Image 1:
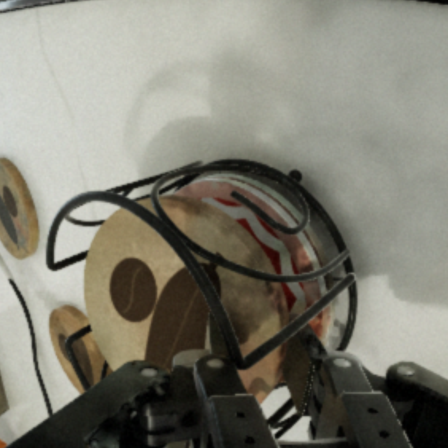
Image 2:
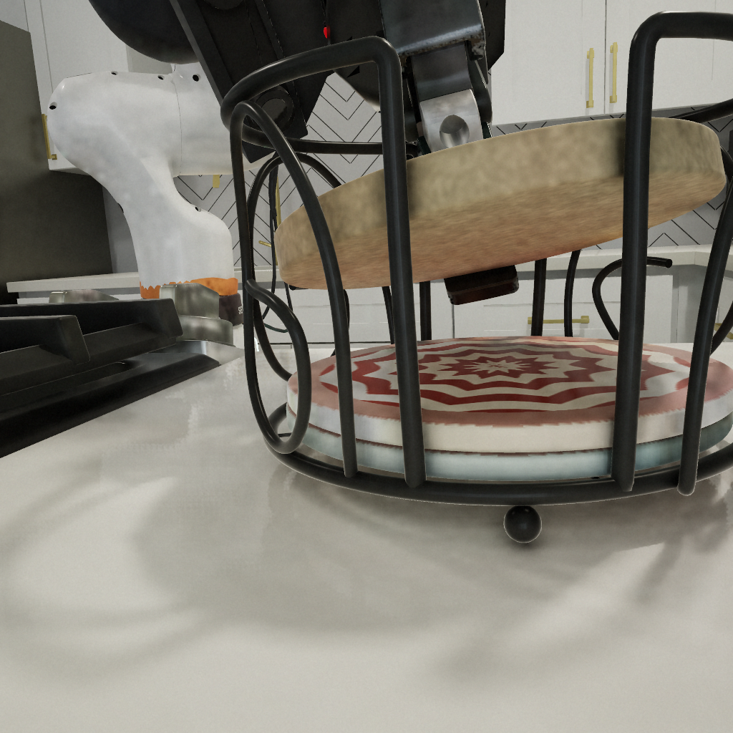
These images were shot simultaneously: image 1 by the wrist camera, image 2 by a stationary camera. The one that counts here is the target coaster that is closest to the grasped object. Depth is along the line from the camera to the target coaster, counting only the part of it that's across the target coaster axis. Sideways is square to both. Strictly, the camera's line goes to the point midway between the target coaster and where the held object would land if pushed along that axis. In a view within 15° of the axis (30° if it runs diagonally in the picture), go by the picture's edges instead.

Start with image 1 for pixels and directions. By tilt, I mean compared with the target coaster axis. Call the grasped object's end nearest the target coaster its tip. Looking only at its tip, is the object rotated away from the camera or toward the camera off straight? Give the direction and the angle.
Away from the camera, 13°

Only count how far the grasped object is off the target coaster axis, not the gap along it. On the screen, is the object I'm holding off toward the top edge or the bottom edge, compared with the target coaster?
top

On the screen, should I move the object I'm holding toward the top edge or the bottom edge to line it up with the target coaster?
bottom

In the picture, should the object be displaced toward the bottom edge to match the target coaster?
Yes
